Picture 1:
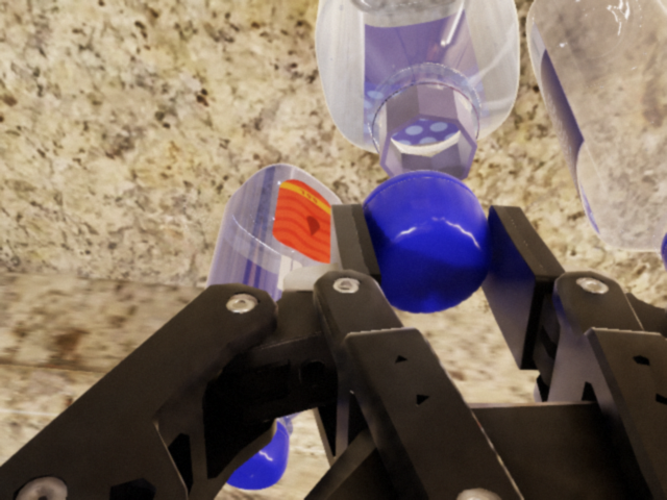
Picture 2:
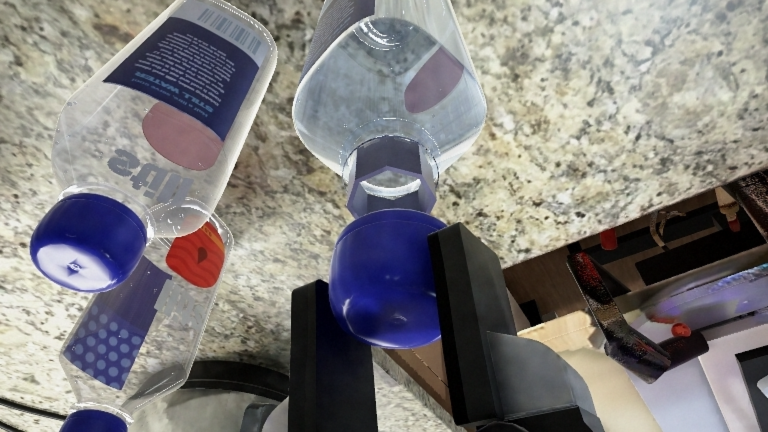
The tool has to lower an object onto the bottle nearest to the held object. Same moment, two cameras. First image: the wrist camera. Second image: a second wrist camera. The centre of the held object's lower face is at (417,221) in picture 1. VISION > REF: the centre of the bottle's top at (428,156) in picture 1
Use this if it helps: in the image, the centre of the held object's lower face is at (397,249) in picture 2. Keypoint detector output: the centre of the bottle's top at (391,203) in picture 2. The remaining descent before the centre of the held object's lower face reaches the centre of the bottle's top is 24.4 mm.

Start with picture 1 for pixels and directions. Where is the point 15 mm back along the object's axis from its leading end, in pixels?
(426,258)
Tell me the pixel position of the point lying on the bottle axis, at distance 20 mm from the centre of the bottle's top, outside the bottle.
(432,200)
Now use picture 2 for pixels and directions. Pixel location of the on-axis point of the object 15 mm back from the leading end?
(397,300)
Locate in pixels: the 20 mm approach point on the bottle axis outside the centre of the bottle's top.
(392,251)
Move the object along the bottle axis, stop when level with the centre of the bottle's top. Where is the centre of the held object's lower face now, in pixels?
(395,190)
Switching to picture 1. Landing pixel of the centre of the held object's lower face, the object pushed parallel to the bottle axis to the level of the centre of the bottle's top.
(412,165)
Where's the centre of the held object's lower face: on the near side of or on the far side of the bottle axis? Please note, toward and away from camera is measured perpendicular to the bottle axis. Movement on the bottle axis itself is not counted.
far side
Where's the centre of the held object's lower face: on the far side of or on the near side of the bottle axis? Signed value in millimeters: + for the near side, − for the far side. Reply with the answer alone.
-2.4
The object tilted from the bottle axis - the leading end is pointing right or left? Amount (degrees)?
5 degrees left
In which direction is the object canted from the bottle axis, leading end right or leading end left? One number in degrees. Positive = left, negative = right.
+5
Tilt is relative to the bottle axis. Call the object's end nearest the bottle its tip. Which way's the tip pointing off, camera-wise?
Away from the camera.
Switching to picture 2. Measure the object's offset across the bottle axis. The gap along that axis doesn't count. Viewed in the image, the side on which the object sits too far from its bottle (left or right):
Right
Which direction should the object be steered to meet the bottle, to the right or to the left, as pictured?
It should be steered to the left.
